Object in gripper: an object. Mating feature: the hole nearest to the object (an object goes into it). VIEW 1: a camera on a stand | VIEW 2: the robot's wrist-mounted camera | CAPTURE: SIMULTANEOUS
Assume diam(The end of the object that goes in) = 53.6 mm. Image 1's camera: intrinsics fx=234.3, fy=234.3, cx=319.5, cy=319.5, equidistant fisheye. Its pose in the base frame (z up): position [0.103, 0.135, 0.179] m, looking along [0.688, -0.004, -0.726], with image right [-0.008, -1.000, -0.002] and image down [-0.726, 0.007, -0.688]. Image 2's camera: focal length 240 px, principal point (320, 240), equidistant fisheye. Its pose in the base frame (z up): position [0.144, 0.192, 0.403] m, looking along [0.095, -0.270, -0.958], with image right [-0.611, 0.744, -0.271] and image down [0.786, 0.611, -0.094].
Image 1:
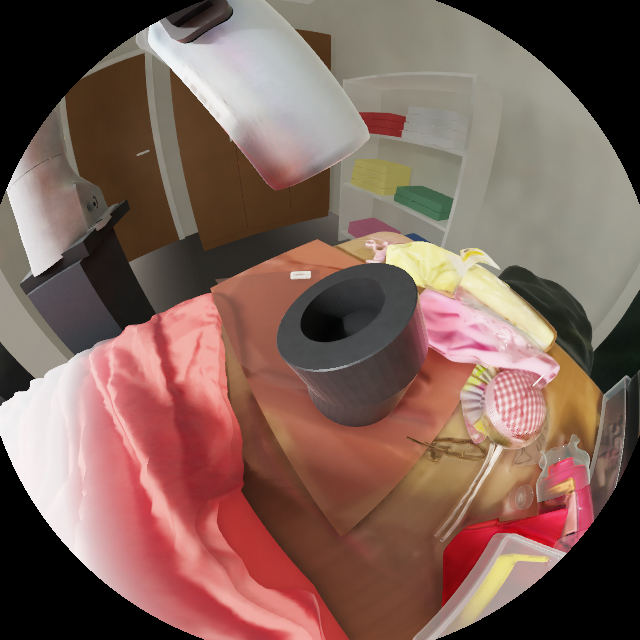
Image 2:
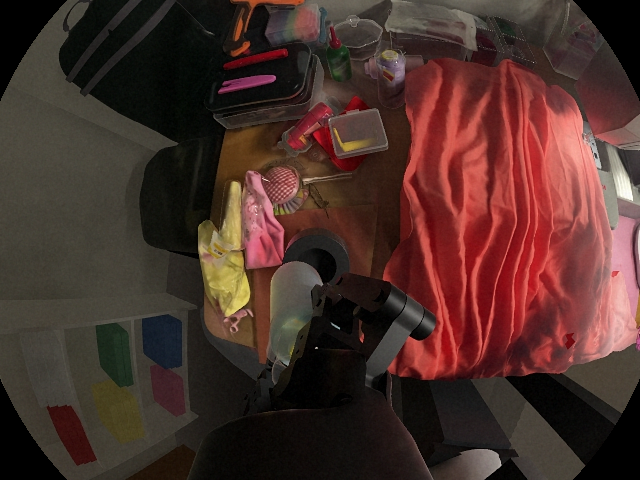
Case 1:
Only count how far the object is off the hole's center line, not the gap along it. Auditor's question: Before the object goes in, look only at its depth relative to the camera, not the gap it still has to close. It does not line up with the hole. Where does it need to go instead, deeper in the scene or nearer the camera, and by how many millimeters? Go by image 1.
Deeper in the scene, 3 mm
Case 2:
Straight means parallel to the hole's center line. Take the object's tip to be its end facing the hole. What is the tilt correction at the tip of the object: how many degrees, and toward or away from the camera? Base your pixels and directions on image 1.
8° toward the camera
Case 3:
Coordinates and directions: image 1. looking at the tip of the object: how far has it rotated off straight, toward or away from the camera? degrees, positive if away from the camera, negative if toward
+8°
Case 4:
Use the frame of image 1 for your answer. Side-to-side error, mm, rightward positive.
27 mm
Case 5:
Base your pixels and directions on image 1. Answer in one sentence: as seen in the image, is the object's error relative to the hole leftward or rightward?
Its error is rightward.
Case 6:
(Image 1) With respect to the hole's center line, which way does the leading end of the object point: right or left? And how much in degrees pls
right, 5 deg
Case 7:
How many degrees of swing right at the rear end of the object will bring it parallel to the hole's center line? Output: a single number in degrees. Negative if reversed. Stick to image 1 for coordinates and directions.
5
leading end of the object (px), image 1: (321, 162)
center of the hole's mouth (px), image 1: (340, 306)
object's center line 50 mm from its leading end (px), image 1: (261, 80)
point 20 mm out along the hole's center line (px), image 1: (327, 281)
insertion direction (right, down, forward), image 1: [0.45, 0.69, 0.56]
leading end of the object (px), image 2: (295, 283)
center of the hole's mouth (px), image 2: (316, 267)
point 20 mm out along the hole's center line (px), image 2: (316, 273)
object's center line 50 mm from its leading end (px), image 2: (300, 305)
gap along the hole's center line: 0.081 m
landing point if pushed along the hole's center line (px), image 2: (300, 257)
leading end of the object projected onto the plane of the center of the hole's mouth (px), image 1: (381, 290)
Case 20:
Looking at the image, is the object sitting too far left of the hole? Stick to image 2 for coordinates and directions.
Yes
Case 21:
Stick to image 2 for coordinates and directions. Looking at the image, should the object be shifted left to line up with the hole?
No
